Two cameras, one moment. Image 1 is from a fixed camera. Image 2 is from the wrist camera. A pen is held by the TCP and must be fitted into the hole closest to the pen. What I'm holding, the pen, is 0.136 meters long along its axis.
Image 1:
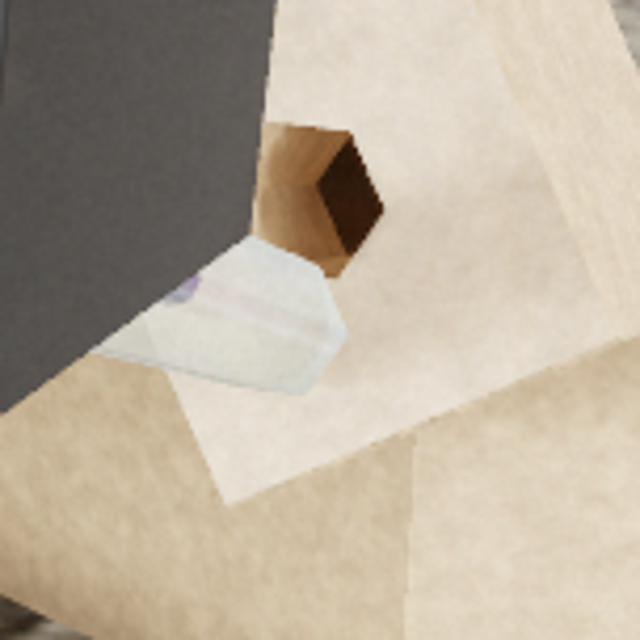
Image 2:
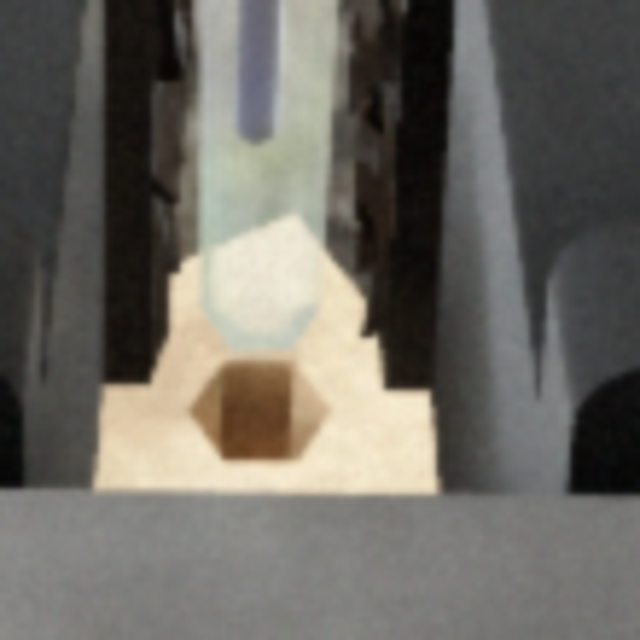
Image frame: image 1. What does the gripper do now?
Tilt the pen's back end 9° down in the image and 4° farther from the camera, pivoting on its leading end. Shift the pen 6.5 mm up in the image and 1.9 mm closer to the camera. Then guide it straight in.
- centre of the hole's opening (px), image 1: (302, 200)
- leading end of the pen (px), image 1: (277, 326)
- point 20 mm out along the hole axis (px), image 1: (178, 211)
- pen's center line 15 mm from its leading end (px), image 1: (195, 299)
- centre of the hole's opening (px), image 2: (260, 410)
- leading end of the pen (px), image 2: (260, 306)
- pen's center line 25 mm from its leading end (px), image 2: (267, 76)
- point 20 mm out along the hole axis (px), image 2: (271, 191)
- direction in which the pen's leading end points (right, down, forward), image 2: [-0.04, 0.73, 0.68]
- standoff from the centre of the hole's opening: 2.2 mm
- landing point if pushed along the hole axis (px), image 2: (259, 329)
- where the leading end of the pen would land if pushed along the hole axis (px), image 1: (289, 323)

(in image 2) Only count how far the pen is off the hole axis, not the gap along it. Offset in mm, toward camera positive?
-6.8 mm
